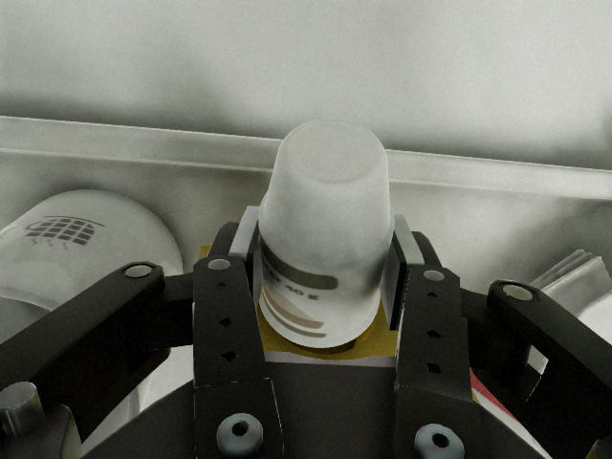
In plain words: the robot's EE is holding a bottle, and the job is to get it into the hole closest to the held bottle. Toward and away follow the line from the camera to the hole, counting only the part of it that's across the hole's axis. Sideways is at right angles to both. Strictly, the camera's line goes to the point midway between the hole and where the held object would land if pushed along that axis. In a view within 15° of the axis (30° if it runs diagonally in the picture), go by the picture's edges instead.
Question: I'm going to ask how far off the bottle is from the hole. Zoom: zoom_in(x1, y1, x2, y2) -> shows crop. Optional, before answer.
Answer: zoom_in(100, 70, 460, 430)
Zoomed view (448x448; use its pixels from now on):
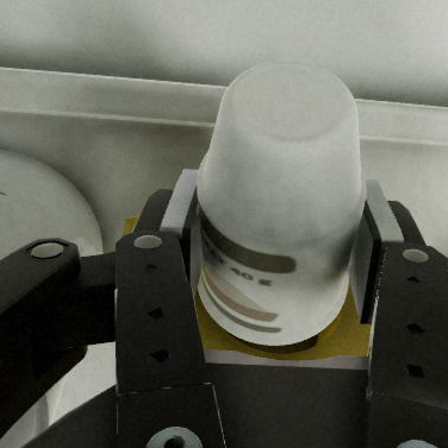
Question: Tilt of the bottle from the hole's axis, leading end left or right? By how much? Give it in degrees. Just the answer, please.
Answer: right, 11 degrees
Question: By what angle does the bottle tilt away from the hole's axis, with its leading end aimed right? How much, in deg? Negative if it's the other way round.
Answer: 11
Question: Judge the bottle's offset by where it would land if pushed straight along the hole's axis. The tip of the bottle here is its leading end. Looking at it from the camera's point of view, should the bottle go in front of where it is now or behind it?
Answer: behind
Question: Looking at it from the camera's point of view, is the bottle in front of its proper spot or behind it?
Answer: front
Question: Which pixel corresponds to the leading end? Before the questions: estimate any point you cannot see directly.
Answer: [272, 275]
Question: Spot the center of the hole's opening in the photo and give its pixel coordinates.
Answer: [274, 280]
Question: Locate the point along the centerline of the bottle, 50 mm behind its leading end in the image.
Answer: [283, 163]
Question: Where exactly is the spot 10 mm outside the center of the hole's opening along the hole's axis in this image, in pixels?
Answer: [283, 265]
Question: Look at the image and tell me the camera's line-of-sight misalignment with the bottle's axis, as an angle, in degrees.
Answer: 30 degrees
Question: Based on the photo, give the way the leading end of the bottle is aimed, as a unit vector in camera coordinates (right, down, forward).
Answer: [-0.03, 0.60, 0.80]
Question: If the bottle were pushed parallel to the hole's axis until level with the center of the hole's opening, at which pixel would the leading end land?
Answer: [266, 287]
